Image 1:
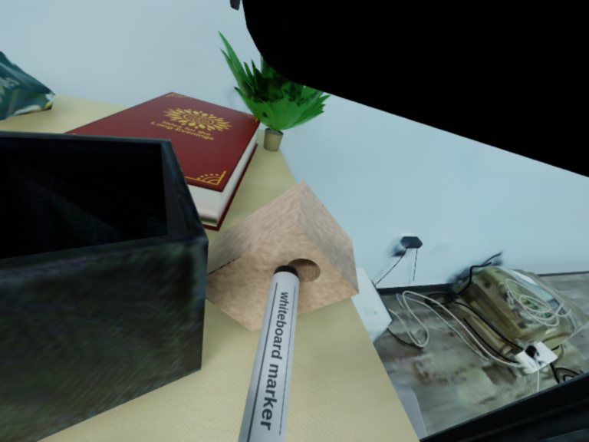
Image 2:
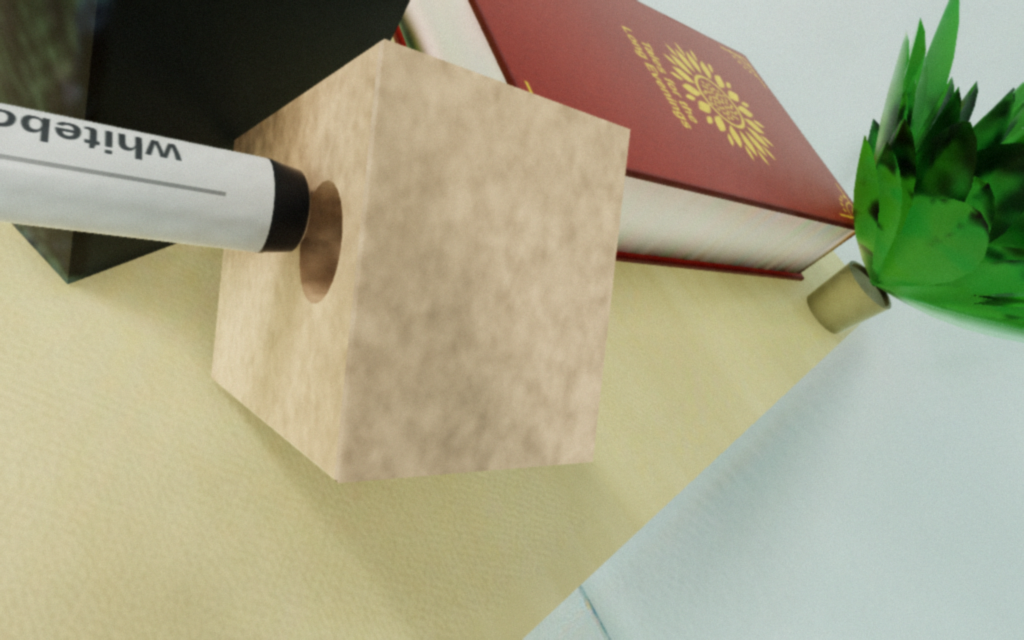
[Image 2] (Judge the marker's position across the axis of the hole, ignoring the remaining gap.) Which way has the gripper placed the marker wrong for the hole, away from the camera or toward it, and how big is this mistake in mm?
Away from the camera, 8.7 mm.
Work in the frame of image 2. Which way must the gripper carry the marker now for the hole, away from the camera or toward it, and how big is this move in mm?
Toward the camera, 8.7 mm.
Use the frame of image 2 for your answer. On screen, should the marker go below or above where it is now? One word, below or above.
below
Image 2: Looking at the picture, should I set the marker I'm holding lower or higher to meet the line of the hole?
lower
